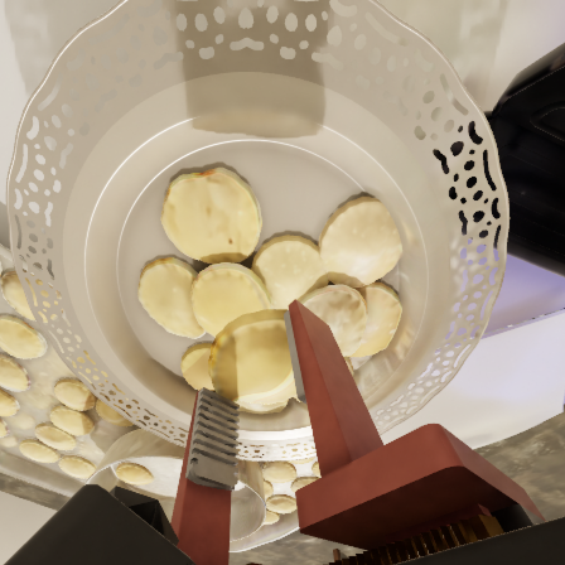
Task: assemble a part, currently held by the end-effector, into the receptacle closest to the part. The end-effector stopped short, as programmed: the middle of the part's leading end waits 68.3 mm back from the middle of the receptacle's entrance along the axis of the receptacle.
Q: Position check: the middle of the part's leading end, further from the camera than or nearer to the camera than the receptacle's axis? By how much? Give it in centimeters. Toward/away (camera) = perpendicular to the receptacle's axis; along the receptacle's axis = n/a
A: 1.55 cm nearer
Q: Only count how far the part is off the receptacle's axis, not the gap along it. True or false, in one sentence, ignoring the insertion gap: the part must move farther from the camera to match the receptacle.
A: True, it must move farther from the camera.
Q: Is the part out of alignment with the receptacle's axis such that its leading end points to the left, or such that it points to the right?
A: left
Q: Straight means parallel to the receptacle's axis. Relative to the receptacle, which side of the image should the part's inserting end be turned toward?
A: Right
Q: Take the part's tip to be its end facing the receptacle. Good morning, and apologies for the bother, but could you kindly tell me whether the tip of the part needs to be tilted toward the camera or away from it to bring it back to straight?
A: Away
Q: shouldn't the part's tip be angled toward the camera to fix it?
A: no
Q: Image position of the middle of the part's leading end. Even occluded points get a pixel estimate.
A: (265, 363)
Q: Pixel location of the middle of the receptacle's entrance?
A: (246, 315)
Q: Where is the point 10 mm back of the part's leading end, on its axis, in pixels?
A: (266, 380)
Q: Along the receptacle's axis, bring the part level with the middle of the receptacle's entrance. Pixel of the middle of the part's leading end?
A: (271, 296)
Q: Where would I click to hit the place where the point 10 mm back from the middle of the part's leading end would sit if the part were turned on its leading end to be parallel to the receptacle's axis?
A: (263, 378)
